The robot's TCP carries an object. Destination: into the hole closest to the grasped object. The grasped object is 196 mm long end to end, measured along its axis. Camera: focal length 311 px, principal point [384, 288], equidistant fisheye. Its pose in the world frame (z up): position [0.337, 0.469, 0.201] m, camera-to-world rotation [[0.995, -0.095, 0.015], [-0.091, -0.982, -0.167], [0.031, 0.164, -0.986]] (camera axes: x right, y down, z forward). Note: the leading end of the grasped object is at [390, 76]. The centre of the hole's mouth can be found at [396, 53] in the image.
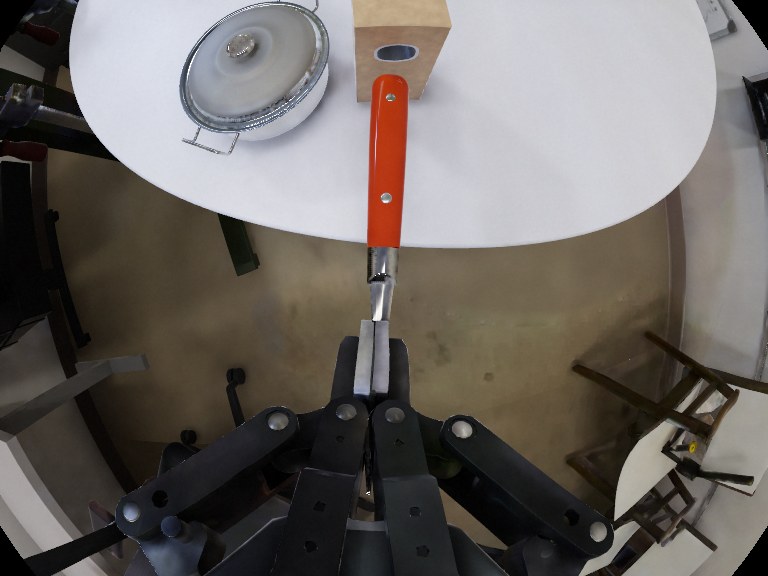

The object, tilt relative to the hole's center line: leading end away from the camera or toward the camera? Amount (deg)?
Away, 11°

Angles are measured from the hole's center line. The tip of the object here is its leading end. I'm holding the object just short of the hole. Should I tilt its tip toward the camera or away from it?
Toward the camera.

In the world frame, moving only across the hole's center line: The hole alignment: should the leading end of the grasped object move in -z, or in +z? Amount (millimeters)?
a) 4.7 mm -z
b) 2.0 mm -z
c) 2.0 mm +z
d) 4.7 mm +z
d

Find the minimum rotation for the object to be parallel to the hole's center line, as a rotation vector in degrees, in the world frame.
[10, 0, 8]

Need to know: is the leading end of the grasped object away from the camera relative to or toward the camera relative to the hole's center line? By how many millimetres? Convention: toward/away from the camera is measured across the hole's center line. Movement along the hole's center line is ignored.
Away, 4.2 mm

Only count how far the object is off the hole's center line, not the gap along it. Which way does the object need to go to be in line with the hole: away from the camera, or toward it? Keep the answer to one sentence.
It needs to go toward the camera.

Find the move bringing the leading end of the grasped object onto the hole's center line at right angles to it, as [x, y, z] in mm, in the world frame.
[3.7, 0.0, 4.7]

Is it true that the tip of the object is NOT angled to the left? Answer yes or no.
yes

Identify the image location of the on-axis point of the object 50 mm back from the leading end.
[387, 163]

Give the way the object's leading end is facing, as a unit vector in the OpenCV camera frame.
[0.04, -1.00, 0.01]

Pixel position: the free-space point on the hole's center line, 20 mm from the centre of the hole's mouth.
[400, 86]

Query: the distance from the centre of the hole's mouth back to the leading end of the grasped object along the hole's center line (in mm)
11.7 mm

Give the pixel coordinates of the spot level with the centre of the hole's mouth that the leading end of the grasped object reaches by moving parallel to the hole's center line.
[388, 58]

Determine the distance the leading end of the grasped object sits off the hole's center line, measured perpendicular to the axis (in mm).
5.9 mm
